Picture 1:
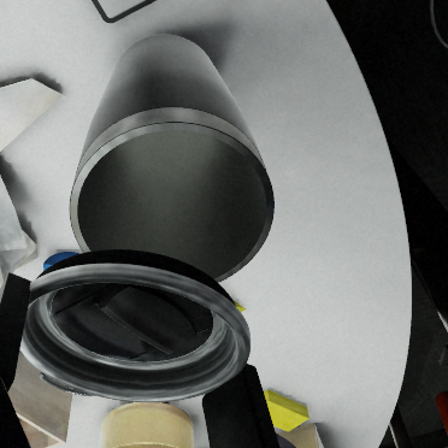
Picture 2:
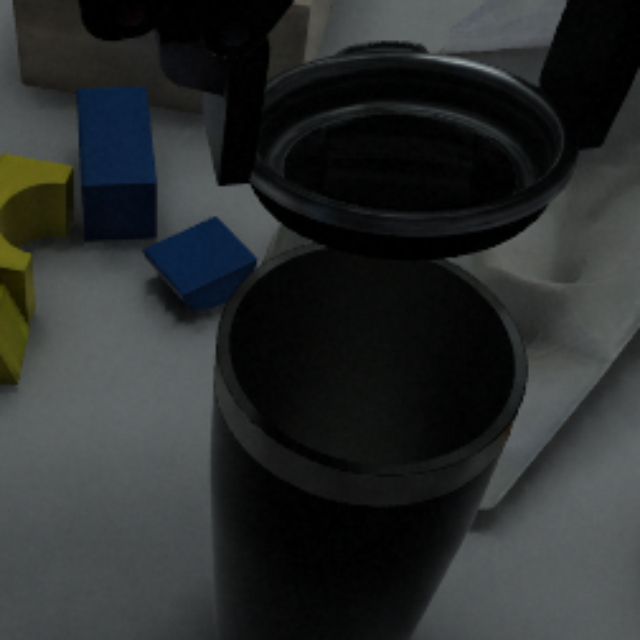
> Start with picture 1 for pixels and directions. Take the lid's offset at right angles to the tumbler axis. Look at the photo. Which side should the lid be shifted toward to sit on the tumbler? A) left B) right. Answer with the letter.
B
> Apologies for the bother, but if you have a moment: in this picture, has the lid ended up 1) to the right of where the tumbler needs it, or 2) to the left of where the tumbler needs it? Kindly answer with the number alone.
2
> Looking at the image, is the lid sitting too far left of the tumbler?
Yes
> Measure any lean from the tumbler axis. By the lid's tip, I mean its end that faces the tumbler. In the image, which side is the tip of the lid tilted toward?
Right
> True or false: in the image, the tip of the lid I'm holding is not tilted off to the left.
True
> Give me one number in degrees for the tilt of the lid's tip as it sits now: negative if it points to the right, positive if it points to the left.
-5°
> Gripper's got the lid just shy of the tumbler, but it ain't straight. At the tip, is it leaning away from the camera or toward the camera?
Toward
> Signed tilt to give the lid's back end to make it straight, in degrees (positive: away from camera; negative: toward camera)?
-10°
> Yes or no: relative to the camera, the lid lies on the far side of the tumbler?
Yes
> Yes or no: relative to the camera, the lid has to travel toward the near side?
Yes
